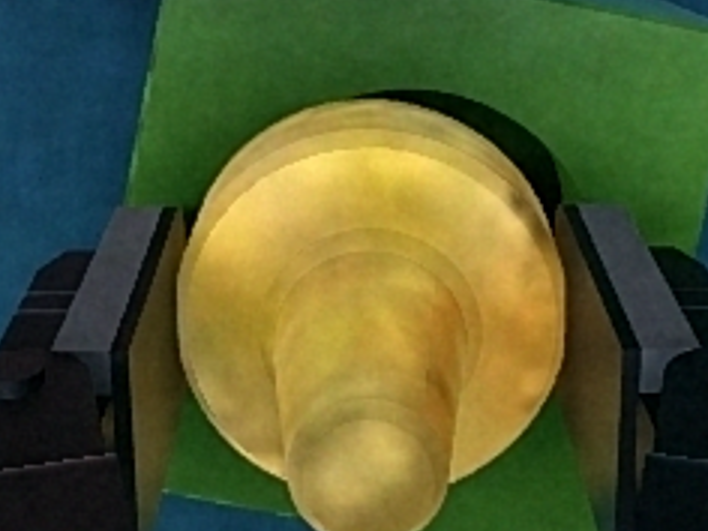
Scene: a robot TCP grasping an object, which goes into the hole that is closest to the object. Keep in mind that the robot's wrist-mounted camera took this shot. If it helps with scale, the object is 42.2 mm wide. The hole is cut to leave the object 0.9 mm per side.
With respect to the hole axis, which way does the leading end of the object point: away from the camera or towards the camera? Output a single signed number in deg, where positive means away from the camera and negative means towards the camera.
-3.4
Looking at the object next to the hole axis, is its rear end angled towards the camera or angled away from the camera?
Away
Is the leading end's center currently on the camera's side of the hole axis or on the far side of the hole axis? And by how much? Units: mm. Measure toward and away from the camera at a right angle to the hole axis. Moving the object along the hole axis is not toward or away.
Camera's side, 1 mm
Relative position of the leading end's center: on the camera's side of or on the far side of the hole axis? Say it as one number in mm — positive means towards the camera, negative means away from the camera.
1
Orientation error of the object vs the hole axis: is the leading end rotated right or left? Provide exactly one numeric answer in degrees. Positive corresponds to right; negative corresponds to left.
1.4
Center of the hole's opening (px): [408, 277]
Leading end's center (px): [370, 275]
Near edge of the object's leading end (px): [349, 97]
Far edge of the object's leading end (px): [390, 444]
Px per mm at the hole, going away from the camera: 8.4
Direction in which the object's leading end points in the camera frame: [0.03, -0.19, 0.98]
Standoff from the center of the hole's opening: 1 mm
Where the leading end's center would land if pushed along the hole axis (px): [370, 271]
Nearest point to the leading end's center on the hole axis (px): [409, 281]
